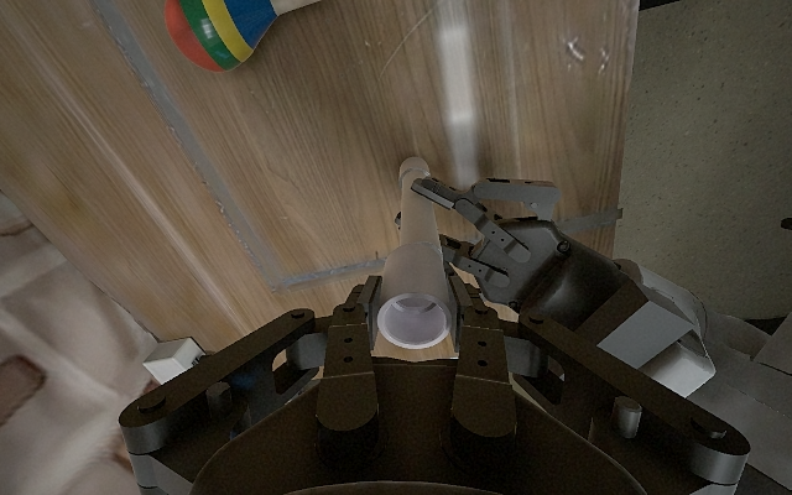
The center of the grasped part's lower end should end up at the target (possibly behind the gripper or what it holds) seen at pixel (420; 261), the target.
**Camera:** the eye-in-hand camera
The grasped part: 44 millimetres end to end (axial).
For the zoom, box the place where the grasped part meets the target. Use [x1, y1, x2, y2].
[340, 200, 470, 330]
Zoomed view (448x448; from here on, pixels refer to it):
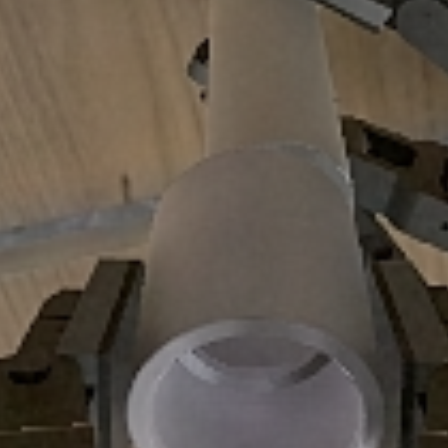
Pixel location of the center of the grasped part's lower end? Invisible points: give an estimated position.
(253,235)
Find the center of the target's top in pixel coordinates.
(278,209)
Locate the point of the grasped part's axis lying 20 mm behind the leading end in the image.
(254,309)
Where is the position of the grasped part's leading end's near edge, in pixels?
(248,146)
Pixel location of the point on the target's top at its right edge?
(355,205)
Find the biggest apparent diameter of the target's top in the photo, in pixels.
152
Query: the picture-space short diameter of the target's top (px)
125
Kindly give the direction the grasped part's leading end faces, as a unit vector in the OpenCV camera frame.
[0.05, -0.49, 0.87]
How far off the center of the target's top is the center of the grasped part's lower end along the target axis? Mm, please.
10 mm
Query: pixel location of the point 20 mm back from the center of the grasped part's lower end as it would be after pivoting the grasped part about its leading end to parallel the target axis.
(255,312)
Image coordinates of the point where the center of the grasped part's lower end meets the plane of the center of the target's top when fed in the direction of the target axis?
(252,202)
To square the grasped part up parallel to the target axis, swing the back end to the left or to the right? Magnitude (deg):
1° right
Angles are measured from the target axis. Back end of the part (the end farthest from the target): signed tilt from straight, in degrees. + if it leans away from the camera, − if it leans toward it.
-2°
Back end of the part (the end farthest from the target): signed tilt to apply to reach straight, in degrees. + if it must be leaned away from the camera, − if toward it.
2°
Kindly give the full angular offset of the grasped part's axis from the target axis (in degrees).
2
